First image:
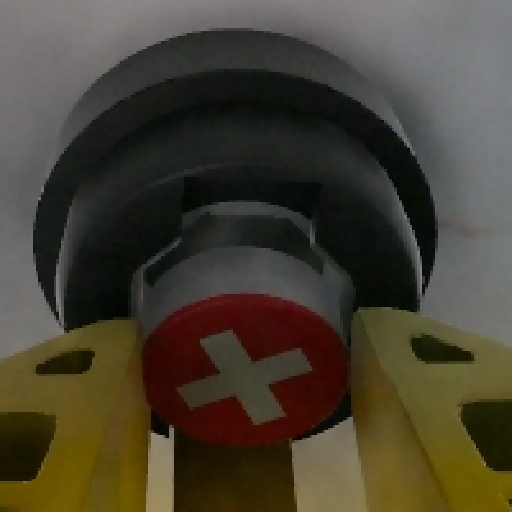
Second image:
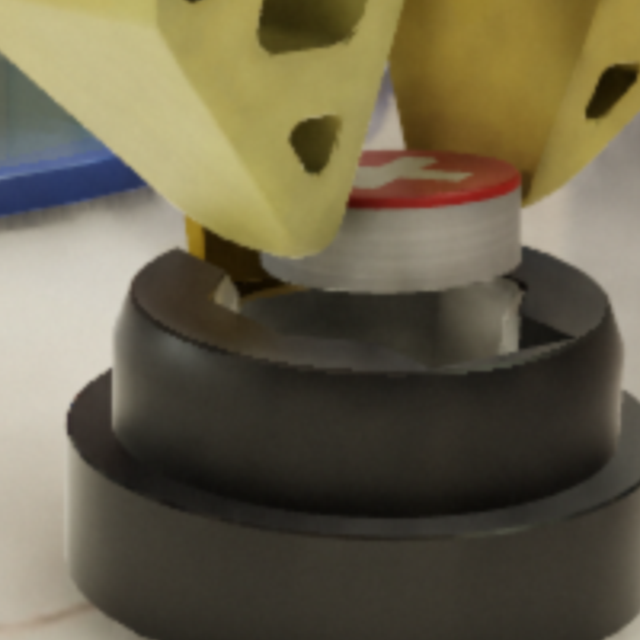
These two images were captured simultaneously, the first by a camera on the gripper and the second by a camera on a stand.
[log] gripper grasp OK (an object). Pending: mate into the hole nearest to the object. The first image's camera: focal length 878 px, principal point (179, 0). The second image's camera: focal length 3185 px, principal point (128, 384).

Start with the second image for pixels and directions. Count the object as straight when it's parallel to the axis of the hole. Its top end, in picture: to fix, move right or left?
right
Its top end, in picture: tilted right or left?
left
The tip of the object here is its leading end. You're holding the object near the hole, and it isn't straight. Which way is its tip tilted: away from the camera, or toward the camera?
toward
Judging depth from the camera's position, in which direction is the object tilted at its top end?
Away from the camera's position
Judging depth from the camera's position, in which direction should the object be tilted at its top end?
Toward the camera's position
